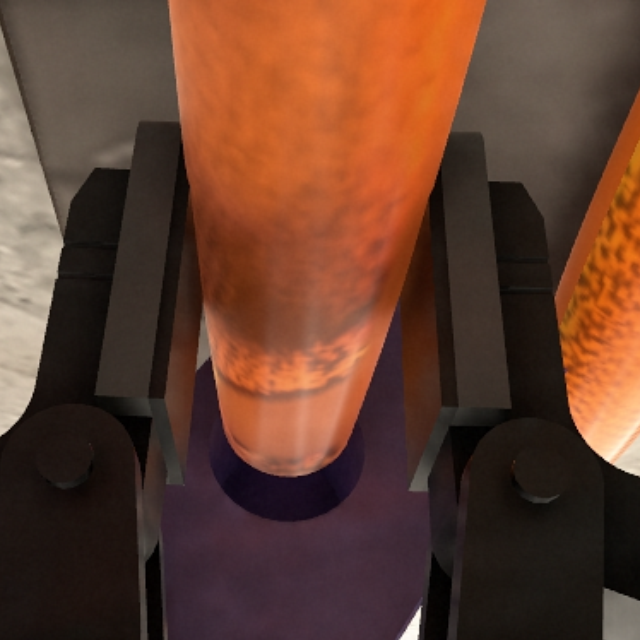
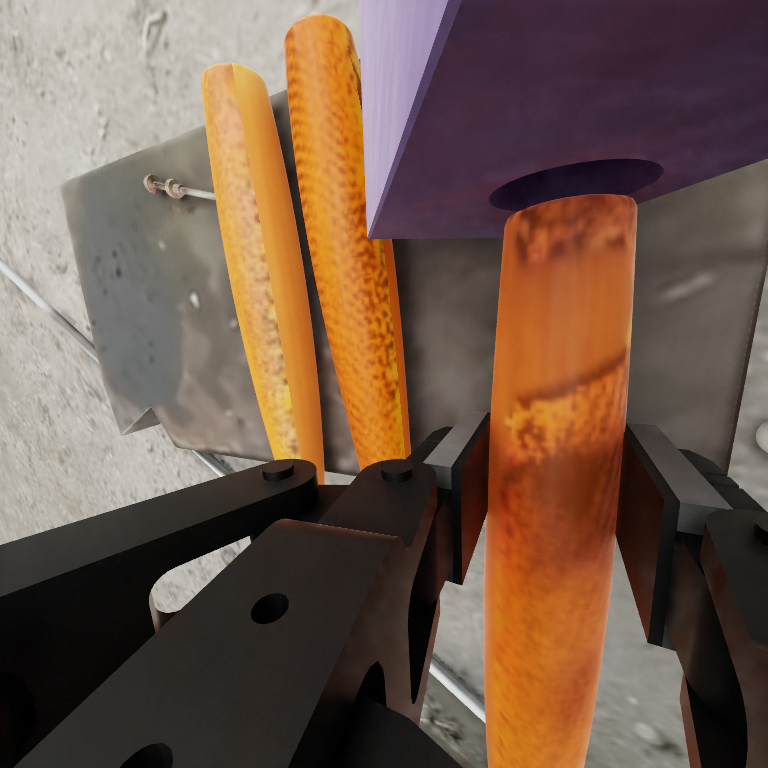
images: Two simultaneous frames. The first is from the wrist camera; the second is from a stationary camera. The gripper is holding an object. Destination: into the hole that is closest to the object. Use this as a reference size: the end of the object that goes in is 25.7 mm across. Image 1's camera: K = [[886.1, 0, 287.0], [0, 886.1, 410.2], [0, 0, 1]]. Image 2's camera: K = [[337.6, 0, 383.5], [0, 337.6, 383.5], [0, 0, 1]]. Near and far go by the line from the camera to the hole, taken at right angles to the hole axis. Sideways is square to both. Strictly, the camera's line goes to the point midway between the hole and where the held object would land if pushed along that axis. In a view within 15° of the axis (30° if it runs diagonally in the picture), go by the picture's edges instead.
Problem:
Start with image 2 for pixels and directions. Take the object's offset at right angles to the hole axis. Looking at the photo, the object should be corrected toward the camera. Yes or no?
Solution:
Yes
